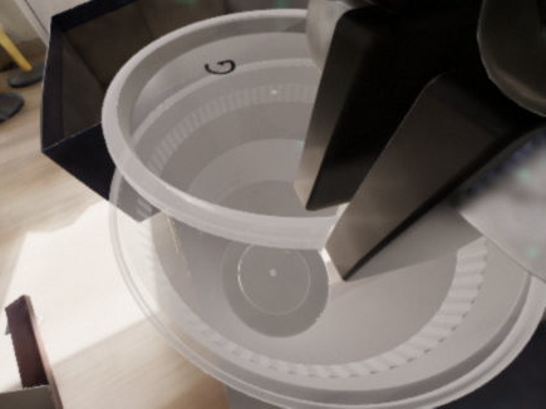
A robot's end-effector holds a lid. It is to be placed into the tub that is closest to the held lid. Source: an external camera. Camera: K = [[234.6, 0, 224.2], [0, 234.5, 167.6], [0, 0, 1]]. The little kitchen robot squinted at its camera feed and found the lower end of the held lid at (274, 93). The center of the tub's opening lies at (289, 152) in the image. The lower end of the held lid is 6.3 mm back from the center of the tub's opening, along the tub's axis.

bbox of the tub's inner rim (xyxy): [119, 63, 531, 387]
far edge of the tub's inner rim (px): (292, 63)
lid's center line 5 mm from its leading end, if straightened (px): (274, 80)
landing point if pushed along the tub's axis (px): (273, 107)

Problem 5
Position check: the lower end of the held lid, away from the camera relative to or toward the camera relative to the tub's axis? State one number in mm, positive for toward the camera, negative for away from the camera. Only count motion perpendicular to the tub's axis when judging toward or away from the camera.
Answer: -22.9

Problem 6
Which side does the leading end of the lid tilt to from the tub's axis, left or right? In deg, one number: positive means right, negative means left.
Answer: -3

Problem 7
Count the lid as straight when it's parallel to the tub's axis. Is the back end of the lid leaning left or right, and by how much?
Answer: Right, 3°
